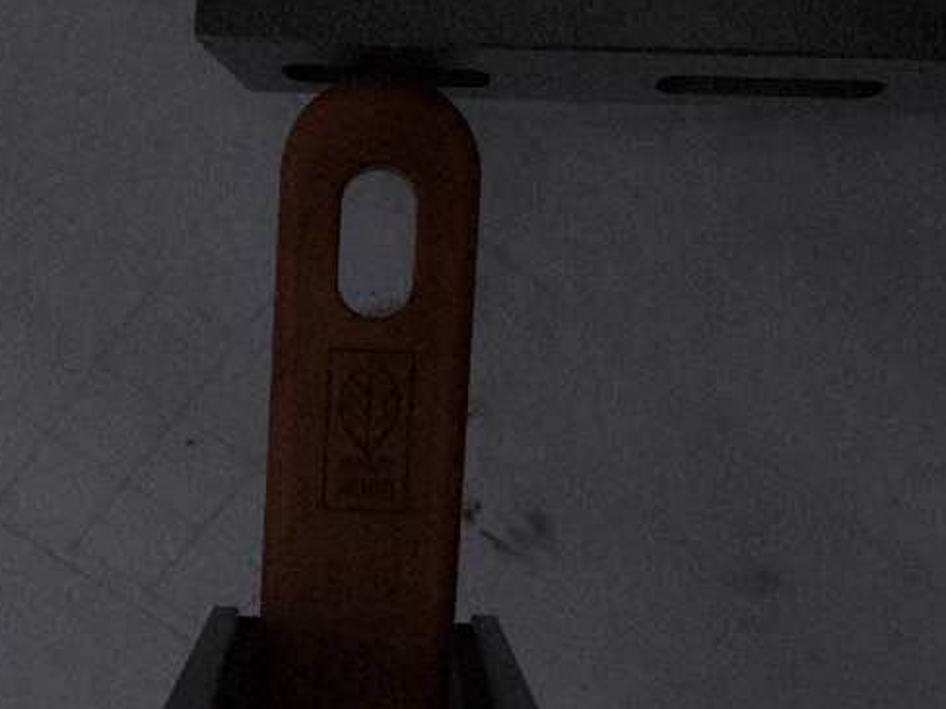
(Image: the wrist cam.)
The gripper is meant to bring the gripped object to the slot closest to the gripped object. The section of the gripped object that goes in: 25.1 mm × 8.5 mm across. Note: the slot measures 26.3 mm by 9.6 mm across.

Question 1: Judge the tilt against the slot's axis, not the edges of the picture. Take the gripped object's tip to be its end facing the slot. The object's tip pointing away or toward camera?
toward
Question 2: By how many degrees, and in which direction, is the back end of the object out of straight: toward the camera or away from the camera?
1.9°, away from the camera
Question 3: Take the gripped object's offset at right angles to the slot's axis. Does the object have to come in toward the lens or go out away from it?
out
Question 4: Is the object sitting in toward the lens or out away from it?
in
